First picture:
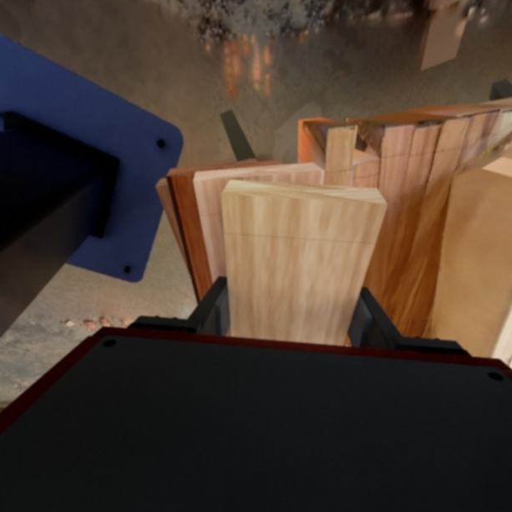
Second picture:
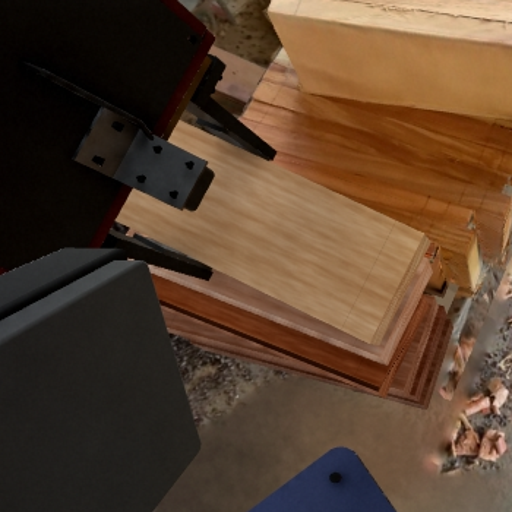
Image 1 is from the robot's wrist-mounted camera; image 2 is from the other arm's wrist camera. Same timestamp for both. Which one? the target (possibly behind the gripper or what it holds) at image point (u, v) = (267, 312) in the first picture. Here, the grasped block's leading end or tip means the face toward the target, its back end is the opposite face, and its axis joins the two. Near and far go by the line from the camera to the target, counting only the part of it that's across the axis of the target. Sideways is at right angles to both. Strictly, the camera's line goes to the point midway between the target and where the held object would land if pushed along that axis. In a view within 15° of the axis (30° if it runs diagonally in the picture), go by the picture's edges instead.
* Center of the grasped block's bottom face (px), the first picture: (286, 323)
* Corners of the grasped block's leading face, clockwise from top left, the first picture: (230, 179), (376, 188), (317, 400), (240, 392)
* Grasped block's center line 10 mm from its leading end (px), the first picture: (286, 333)
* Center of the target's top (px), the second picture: (271, 255)
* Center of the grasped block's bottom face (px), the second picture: (271, 229)
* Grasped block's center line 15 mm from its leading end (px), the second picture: (259, 223)
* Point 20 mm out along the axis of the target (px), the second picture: (258, 241)
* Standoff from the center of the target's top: 15.2 mm
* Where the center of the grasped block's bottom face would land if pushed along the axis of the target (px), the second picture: (280, 240)
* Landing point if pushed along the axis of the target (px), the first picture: (282, 310)
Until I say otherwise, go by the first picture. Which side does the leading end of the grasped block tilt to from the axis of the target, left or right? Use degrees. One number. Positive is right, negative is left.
14
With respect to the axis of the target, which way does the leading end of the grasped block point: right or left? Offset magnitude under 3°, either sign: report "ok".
Right
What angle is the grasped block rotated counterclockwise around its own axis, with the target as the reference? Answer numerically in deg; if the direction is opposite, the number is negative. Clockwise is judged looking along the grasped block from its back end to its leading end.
-4
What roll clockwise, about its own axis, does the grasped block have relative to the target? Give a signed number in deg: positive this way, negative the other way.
4
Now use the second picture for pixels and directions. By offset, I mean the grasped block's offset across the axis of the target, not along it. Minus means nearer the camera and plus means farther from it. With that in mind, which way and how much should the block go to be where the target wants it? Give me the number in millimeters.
-5.1 mm
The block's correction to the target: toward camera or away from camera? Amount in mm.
Toward camera, 5.1 mm.
